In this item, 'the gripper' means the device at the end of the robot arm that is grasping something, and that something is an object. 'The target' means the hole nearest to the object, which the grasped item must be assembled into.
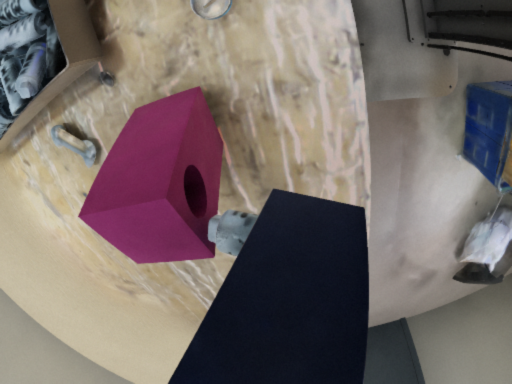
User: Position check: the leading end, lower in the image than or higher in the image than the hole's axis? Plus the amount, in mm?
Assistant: Lower, 12.0 mm
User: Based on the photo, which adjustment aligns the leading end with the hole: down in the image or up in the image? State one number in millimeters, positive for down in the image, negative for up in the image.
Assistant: -12.0
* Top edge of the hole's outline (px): [192, 164]
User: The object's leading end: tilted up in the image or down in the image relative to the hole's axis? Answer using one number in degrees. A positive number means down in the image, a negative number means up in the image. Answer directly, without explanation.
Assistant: -20
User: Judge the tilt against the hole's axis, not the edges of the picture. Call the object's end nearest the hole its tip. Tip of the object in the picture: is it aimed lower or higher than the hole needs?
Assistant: higher
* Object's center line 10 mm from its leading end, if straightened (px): [241, 222]
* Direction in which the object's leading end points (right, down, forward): [-0.96, -0.18, 0.23]
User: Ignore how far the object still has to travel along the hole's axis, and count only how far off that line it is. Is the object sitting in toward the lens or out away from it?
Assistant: out
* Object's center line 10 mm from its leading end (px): [241, 234]
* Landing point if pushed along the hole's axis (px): [204, 228]
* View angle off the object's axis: 68°
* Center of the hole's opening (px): [196, 191]
